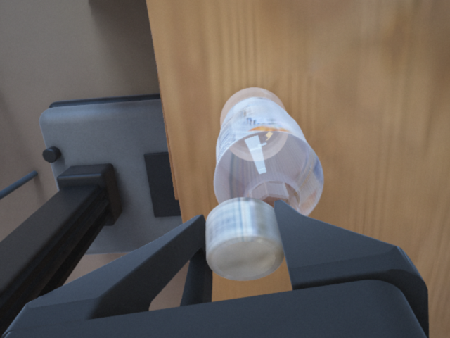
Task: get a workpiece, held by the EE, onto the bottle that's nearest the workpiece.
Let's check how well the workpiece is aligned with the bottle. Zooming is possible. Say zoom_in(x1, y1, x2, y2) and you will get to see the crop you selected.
zoom_in(140, 130, 340, 330)
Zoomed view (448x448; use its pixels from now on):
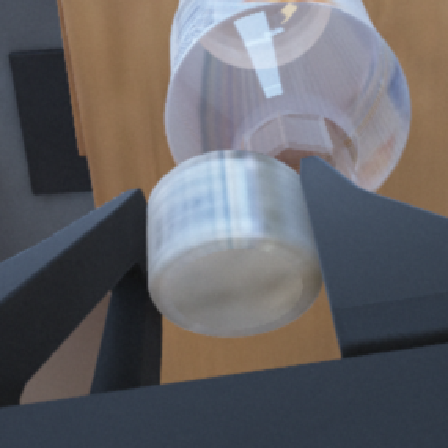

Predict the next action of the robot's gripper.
Tilt the workpiece's rear end 18° toward the viewer, pivoting on its leading end. Shift the workpiece 13 mm to the right and 7 mm away from the viewer. Then slide it straight on.

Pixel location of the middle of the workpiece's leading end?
(228, 201)

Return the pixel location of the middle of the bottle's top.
(298, 196)

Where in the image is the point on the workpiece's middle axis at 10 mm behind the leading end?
(232, 245)

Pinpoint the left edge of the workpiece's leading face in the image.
(154, 211)

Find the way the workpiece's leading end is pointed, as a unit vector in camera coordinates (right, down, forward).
[-0.03, -0.63, 0.77]

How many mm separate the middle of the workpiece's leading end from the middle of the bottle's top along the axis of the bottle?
11 mm

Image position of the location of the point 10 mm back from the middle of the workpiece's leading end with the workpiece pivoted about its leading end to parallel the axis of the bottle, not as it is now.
(229, 231)

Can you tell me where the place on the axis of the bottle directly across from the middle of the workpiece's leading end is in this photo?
(305, 224)
